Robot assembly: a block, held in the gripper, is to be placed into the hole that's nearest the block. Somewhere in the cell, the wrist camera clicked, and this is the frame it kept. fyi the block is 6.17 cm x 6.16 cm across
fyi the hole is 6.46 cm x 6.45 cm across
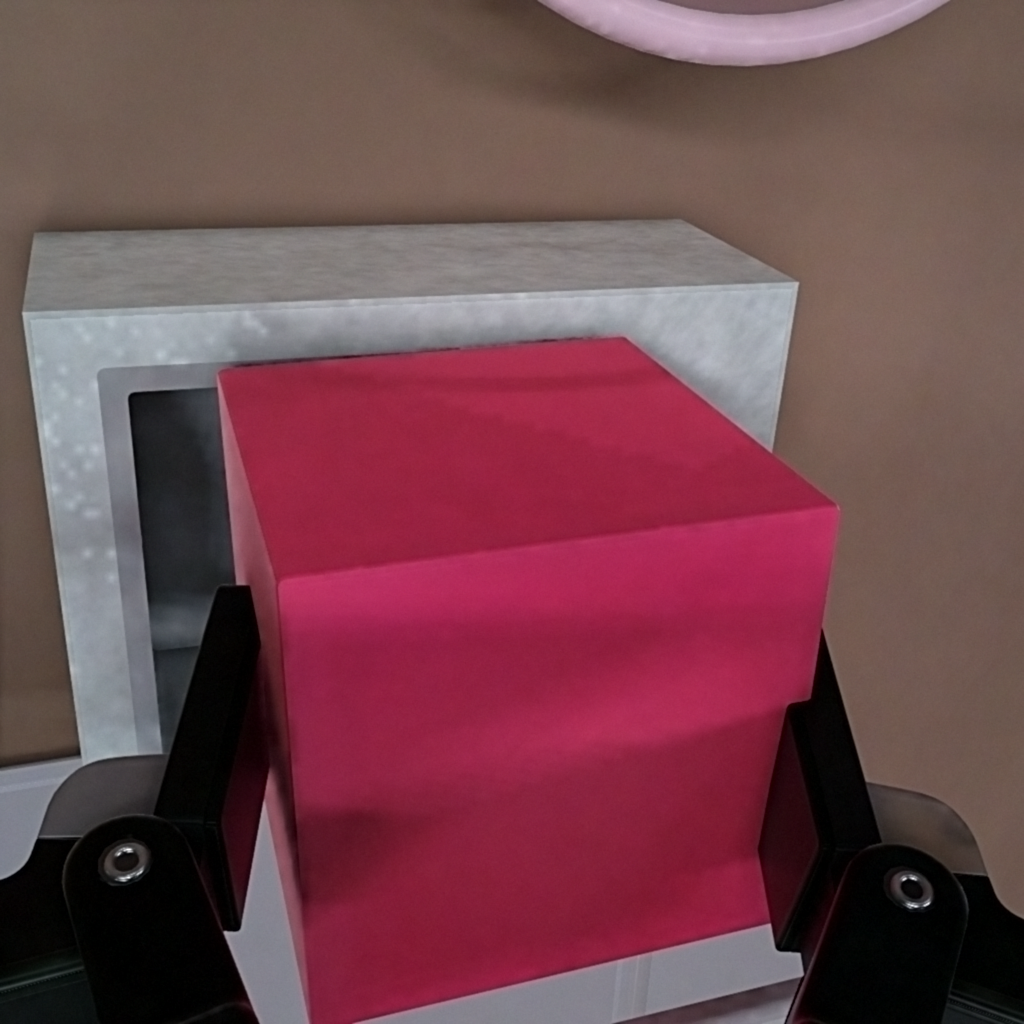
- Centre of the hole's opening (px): (356, 570)
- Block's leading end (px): (433, 537)
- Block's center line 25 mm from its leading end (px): (477, 617)
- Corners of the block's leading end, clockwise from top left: (215, 367), (626, 334), (604, 671), (249, 729)
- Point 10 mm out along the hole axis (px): (369, 601)
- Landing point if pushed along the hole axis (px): (427, 527)
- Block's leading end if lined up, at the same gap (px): (361, 581)

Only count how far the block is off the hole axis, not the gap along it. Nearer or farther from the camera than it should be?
nearer

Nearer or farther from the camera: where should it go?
farther

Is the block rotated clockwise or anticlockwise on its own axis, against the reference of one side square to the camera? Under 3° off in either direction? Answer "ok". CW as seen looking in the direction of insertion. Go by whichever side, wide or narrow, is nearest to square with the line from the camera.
Clockwise

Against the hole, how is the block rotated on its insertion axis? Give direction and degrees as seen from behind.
Anticlockwise 2°

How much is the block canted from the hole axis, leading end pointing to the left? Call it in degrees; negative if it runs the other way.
0
